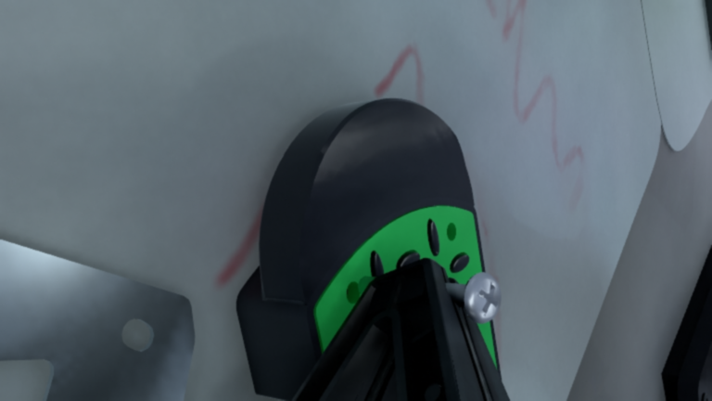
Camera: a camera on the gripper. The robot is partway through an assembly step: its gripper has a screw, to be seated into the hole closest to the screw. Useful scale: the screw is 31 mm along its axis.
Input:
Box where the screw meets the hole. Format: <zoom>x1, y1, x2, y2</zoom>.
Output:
<zoom>310, 120, 550, 360</zoom>
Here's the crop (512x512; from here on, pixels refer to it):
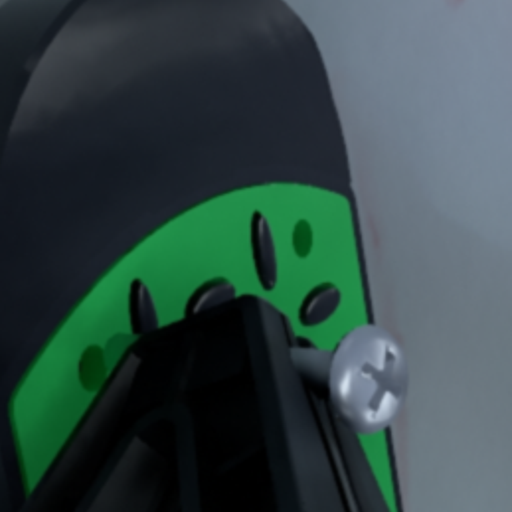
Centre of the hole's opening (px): (93, 368)
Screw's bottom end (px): (120, 354)
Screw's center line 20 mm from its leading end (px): (277, 370)
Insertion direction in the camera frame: [-0.78, 0.02, 0.62]
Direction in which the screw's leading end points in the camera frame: [-0.60, 0.04, 0.80]
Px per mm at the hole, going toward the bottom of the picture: 11.2
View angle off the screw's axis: 38°
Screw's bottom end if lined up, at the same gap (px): (124, 371)
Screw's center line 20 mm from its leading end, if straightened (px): (317, 368)
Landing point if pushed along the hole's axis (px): (88, 352)
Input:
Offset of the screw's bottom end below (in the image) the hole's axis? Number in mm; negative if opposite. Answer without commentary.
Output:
-1
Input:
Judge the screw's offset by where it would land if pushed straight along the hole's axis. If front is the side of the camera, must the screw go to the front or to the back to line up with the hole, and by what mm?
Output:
To the back, 1 mm.
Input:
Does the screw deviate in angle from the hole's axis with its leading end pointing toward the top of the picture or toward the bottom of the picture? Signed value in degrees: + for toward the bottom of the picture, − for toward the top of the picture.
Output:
-1
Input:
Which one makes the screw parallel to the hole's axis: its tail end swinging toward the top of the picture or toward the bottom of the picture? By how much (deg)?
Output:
1° up
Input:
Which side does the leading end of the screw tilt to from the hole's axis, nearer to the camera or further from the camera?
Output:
Further
